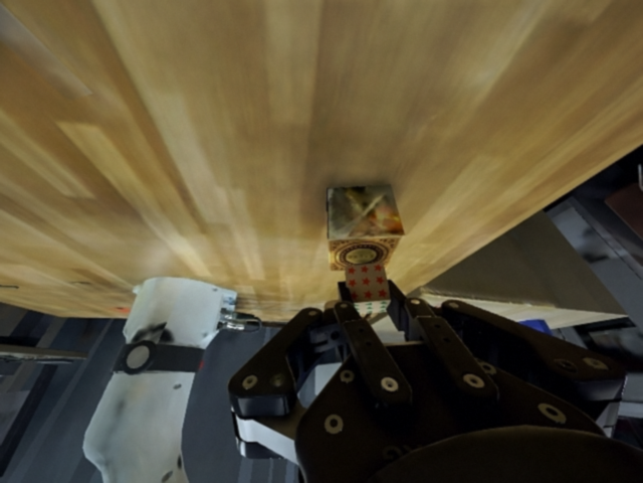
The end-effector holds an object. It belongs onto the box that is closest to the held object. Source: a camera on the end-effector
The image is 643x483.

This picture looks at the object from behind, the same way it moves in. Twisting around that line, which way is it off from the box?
Counterclockwise.
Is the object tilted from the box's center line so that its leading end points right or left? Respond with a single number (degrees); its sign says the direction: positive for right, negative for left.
-1
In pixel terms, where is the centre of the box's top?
(360, 256)
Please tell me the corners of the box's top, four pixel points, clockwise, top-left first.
(327, 238), (403, 235), (386, 269), (329, 271)
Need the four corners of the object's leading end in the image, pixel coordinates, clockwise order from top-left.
(344, 265), (383, 261), (381, 277), (347, 280)
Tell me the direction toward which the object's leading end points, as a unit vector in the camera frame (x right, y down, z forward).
[-0.02, -0.82, 0.57]
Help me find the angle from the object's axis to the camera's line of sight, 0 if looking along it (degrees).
64°
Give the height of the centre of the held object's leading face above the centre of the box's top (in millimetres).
15 mm
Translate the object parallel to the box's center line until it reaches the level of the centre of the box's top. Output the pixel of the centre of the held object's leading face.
(361, 256)
